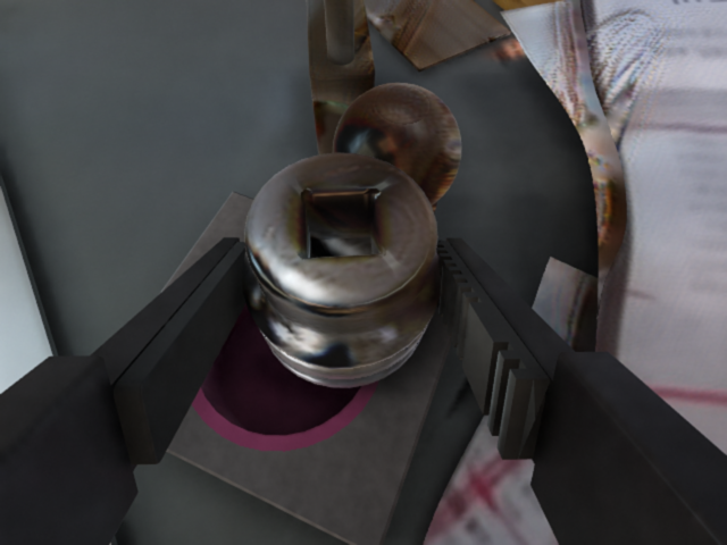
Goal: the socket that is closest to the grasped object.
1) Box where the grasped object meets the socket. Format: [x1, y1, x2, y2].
[160, 115, 590, 545]
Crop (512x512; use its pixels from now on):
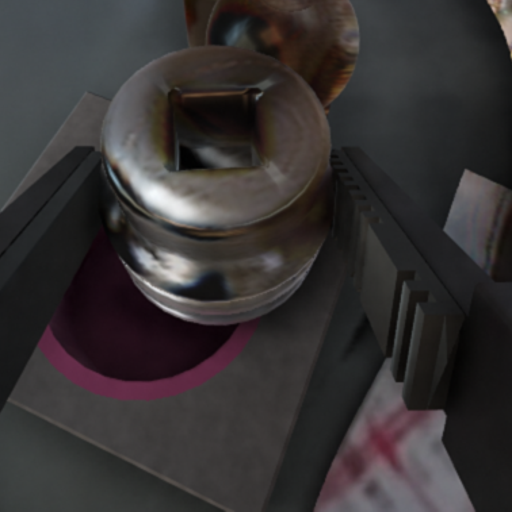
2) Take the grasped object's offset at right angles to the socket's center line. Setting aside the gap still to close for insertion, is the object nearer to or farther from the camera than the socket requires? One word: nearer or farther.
farther
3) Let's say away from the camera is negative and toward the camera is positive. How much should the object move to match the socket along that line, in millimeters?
+5.0 mm
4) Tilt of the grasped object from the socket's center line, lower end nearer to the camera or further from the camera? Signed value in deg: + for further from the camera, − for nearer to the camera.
0
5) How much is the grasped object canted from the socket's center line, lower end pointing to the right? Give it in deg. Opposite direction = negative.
-1
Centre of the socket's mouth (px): (148, 268)
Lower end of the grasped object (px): (219, 226)
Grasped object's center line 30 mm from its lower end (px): (217, 155)
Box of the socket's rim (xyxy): [40, 176, 254, 381]
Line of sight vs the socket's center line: 20°
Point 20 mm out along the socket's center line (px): (131, 233)
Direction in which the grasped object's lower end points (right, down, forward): [-0.03, 0.46, 0.89]
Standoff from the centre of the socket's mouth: 0.7 mm
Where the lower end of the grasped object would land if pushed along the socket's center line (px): (219, 227)
